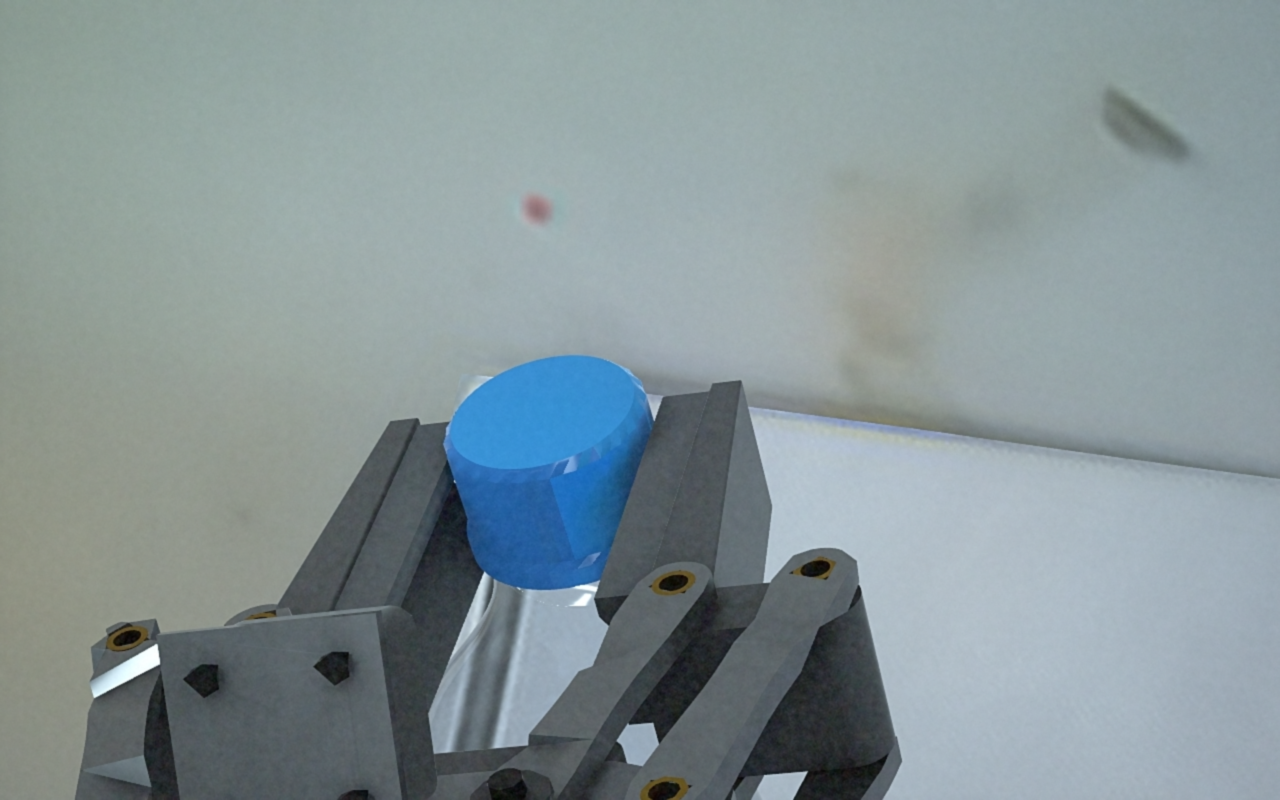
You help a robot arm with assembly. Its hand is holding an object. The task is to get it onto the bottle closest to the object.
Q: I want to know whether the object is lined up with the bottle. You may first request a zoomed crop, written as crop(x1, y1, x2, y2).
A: crop(440, 350, 730, 640)
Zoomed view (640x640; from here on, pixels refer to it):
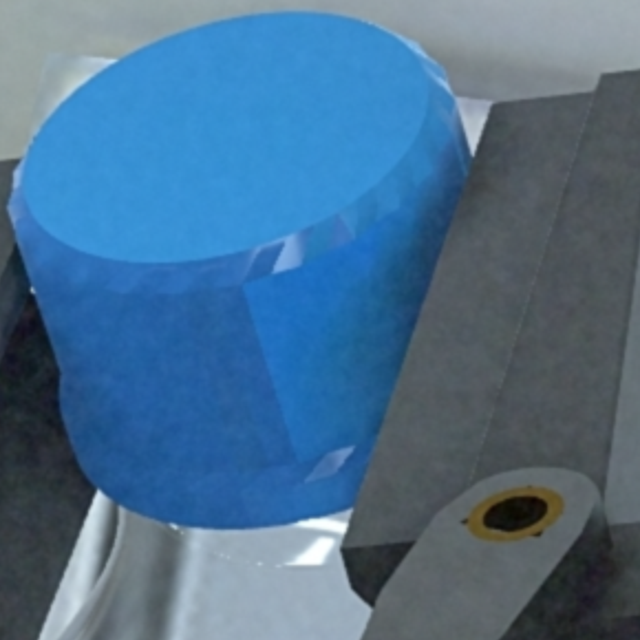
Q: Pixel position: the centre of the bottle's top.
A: (305, 444)
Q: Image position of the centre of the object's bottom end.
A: (301, 378)
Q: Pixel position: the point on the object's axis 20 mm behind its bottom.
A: (227, 145)
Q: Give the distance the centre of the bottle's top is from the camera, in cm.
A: 51.8 cm
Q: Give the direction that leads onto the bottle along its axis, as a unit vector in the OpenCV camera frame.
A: [-0.02, 0.81, 0.59]
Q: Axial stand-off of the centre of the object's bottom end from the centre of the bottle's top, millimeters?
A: 6.1 mm
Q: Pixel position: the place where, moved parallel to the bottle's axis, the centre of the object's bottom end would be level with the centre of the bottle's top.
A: (300, 448)
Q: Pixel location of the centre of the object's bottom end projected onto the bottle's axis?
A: (306, 373)
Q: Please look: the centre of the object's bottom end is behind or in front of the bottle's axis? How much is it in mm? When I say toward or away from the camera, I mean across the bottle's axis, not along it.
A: in front, 0.5 mm
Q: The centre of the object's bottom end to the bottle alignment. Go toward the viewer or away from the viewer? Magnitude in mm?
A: away, 0.5 mm
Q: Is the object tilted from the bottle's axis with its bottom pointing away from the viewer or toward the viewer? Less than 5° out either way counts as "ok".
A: ok
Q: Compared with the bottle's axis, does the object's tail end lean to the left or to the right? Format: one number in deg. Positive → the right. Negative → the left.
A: -15
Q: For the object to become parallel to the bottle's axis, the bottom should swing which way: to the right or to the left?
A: left
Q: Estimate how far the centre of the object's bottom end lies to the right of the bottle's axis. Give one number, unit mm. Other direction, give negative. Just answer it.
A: -0.4
